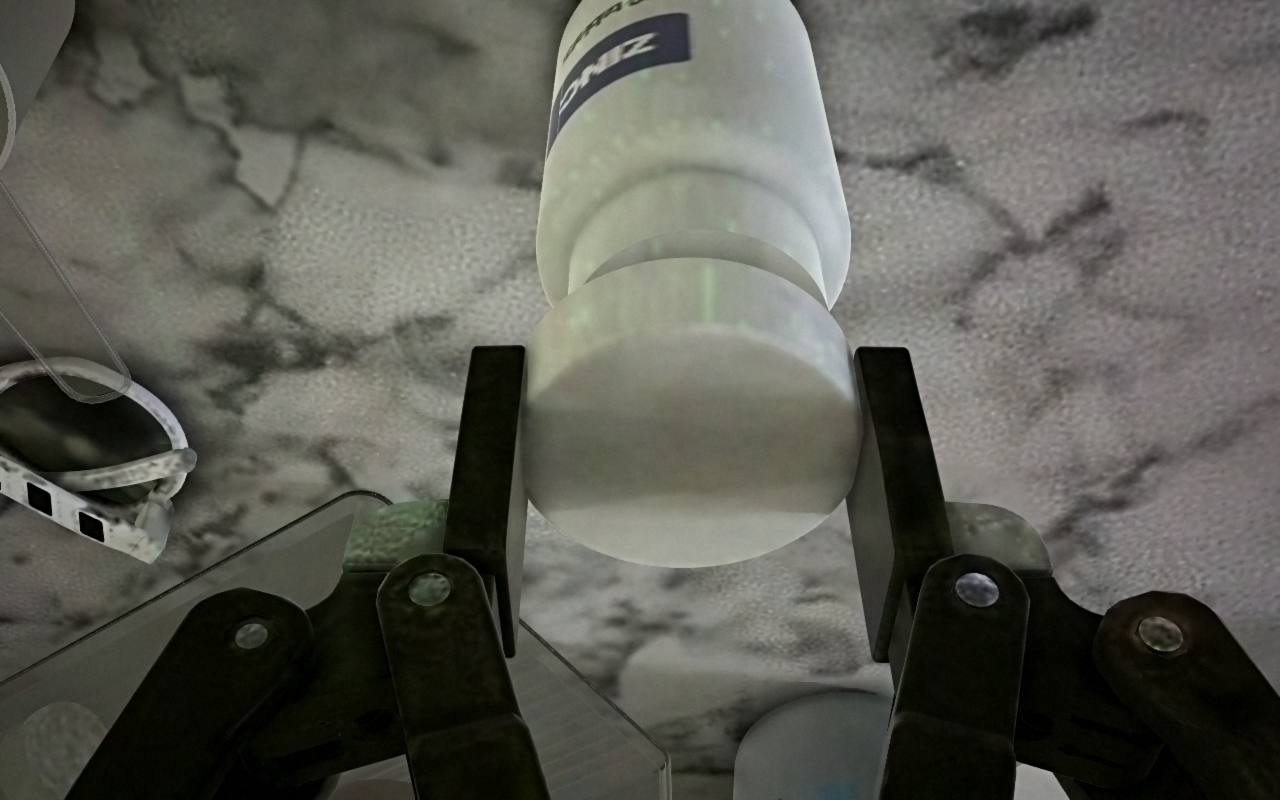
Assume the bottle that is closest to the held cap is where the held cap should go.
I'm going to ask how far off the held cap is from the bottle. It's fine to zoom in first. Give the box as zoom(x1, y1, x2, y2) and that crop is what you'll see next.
zoom(290, 120, 960, 790)
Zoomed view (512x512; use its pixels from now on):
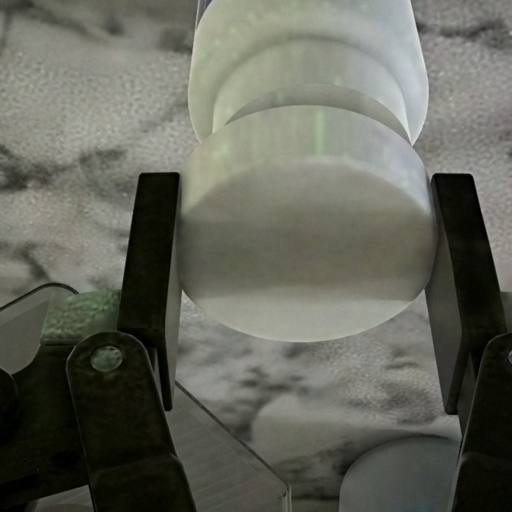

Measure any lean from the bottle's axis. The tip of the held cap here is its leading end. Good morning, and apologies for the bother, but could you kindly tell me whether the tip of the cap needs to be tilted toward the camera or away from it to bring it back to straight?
Away

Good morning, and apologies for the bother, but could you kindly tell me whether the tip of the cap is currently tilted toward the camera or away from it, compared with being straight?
Toward

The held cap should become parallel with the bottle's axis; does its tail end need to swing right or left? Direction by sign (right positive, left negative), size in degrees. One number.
0

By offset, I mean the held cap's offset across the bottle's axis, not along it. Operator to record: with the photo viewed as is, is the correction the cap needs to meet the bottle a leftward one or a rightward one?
Rightward

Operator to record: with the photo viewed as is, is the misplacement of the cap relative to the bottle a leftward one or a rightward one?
Leftward

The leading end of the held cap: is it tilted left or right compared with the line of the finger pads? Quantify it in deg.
0°

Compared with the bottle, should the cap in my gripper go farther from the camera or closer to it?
It should go farther from the camera.

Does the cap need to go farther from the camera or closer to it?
Farther from the camera, by 6 mm.

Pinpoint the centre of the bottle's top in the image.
(311, 170)

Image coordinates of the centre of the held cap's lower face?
(302, 206)

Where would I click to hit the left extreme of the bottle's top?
(210, 175)

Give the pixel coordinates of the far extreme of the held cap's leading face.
(307, 292)

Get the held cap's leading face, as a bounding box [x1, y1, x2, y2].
[173, 103, 430, 292]

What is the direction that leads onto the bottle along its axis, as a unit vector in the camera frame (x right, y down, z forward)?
[0.00, -0.63, 0.77]

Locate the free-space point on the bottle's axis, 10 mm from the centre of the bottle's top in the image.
(313, 201)

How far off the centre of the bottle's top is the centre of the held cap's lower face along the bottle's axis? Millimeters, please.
18 mm

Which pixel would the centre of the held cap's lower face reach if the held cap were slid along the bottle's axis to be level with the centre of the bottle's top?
(299, 146)

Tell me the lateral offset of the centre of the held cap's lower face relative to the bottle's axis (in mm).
6
